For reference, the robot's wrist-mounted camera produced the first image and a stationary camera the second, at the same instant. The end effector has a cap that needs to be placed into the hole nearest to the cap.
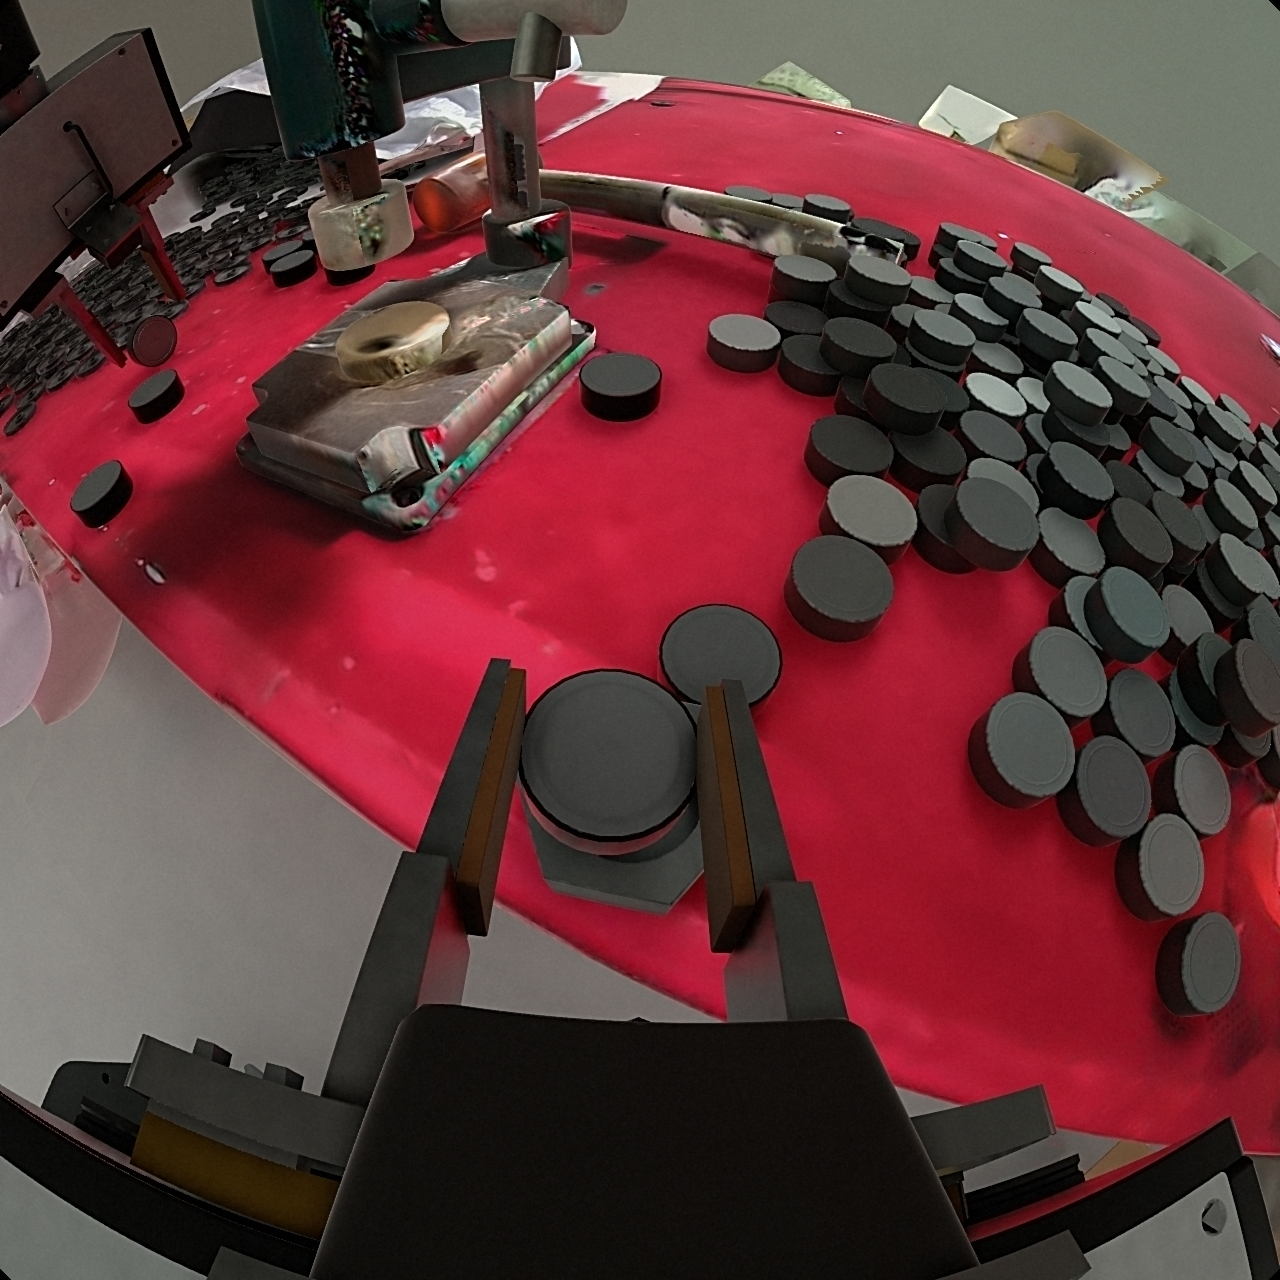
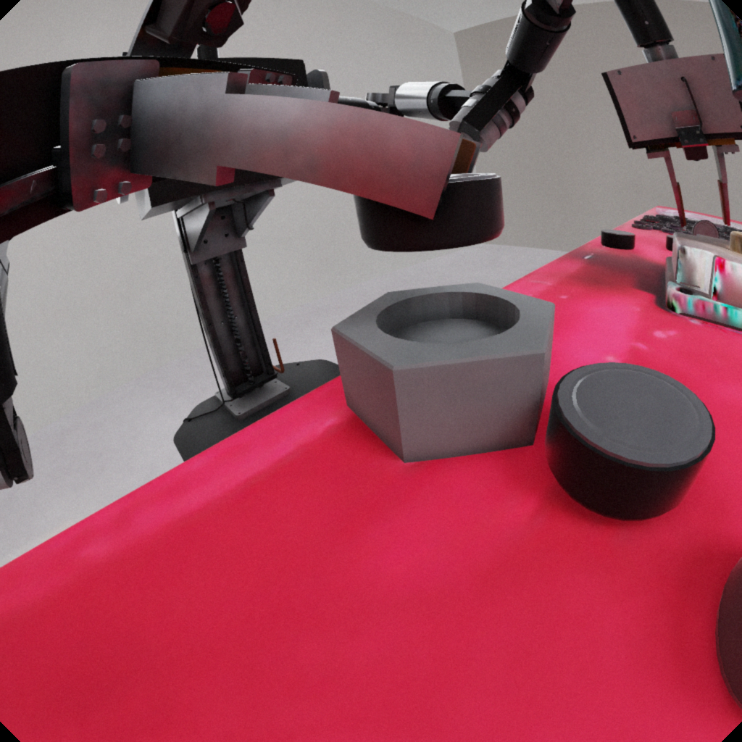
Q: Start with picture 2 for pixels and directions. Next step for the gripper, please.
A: Swing the cap's rear end 4° away from the viewer, pivoting on its leading end. Move the cap 1.9 mm to the right and 5.3 mm toward the viewer. Then push it straight in.
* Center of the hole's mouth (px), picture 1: (630, 788)
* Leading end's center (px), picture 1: (606, 774)
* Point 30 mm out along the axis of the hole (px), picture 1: (631, 740)
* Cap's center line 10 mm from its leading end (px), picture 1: (609, 757)
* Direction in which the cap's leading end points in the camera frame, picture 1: [-0.10, 0.52, 0.85]
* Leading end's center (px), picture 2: (433, 234)
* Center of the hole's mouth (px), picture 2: (447, 312)
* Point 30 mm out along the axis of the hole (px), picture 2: (436, 188)
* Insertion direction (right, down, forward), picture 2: [0.14, 0.87, 0.47]
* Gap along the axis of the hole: 18.6 mm
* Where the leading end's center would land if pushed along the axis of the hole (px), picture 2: (439, 306)
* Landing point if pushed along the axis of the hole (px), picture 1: (608, 799)
